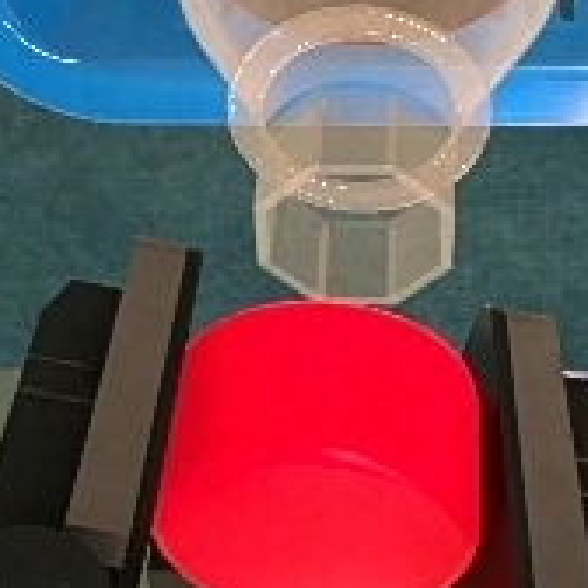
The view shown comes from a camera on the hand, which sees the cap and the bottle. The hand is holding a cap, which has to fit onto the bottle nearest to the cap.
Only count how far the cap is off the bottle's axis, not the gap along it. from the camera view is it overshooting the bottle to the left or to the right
to the left
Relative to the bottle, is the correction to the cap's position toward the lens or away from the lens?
Away from the lens
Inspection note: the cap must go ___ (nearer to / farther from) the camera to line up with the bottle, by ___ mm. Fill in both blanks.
Farther from, 7 mm
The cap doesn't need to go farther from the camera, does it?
Yes, it does.
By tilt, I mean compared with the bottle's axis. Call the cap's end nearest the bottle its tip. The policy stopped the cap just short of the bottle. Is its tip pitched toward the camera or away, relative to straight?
Its tip is pitched toward the camera.
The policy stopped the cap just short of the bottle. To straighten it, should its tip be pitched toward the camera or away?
Its tip should be pitched away from the camera.
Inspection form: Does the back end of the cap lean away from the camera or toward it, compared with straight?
The back end leans 4° away from the camera.
